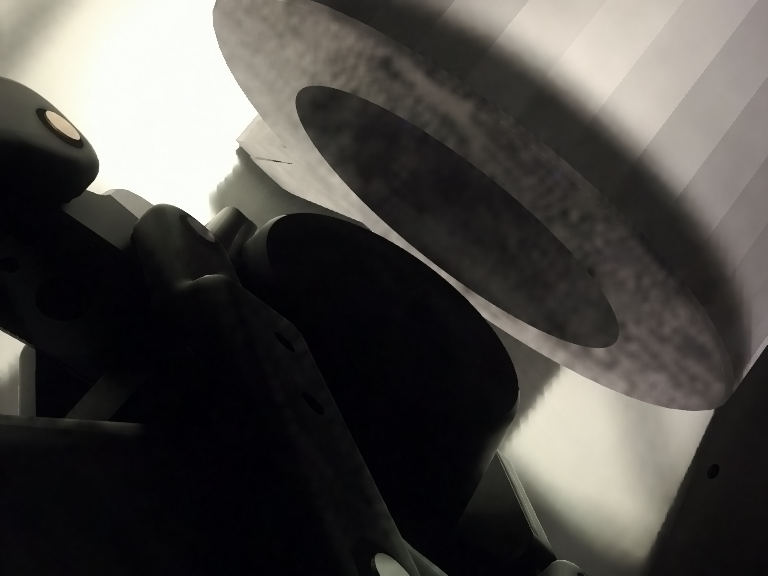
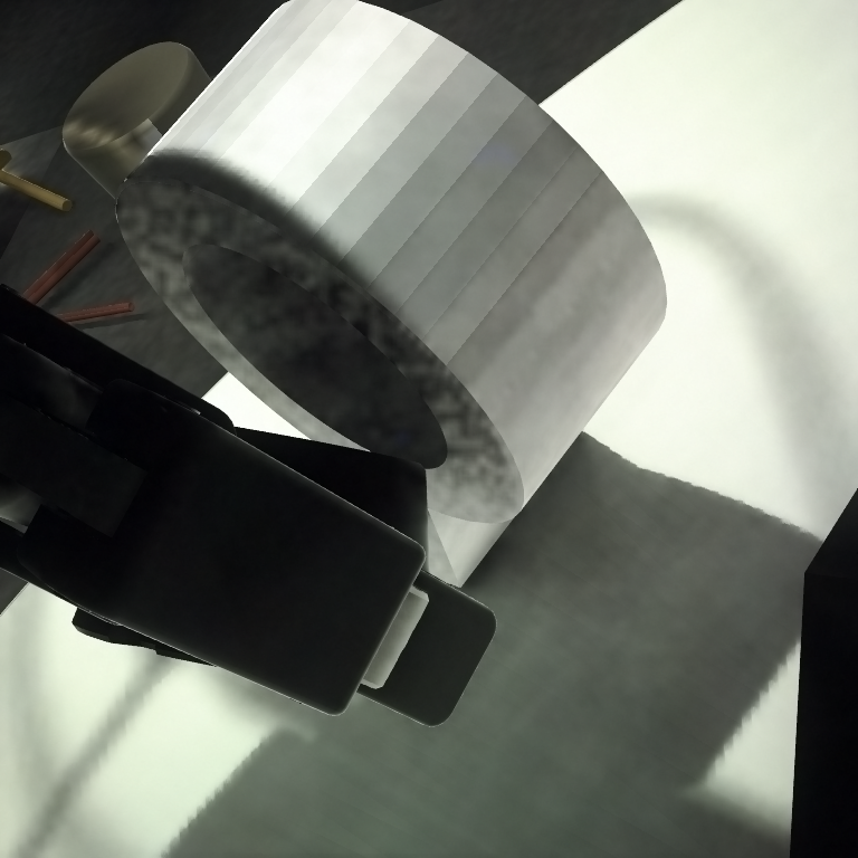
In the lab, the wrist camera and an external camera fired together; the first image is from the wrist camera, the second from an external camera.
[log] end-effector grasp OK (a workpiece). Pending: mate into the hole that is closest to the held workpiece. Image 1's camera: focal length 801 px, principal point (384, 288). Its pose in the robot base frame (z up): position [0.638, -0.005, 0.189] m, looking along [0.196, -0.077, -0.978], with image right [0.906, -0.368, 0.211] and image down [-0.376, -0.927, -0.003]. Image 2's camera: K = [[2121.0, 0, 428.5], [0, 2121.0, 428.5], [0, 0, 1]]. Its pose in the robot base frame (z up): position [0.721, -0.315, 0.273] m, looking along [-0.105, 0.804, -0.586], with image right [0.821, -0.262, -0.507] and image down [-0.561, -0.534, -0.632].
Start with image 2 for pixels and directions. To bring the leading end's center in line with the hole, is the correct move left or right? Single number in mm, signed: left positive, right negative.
6.0
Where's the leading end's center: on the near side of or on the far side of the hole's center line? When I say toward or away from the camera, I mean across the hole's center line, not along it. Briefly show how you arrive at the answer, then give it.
Image 2: leading end at (291, 440), hole at (313, 359)
Image 1: leading end at (398, 307), hole at (448, 226)
Let g be the gap along the axis, d the offset away from image 2's camera, and s the offset to the right in image 2
s ≈ 6.0 mm
In image 2 it looks 13.0 mm out along the axis: 0.96 g + 0.29 d = 13.0
In image 1 it looks 1.6 mm across the axis (right is positive): -0.91 d + 0.41 s = 1.6
Solving: g = 13.3 mm, d = 0.9 mm
=> far side
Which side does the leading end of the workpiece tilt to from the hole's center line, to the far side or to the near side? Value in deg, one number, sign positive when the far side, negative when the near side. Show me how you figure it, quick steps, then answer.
If it were straight, the workpiece would be seen about 75° from end-on
It's seen about 88° from end-on
Its back end leans 88 - 75 = 13° to the far side, so its leading end points to the near side
=> -13
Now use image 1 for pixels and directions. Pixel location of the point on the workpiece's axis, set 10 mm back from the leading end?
(362, 354)
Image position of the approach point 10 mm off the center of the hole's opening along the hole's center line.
(407, 278)
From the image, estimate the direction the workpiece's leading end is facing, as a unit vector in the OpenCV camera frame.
[0.54, -0.74, -0.40]
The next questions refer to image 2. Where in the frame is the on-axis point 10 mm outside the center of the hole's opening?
(277, 403)
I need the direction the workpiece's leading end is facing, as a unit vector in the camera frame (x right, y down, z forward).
[0.18, -0.98, 0.05]
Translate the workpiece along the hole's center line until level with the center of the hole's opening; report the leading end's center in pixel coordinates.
(338, 382)
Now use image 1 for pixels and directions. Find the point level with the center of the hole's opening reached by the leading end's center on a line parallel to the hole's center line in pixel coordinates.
(451, 239)
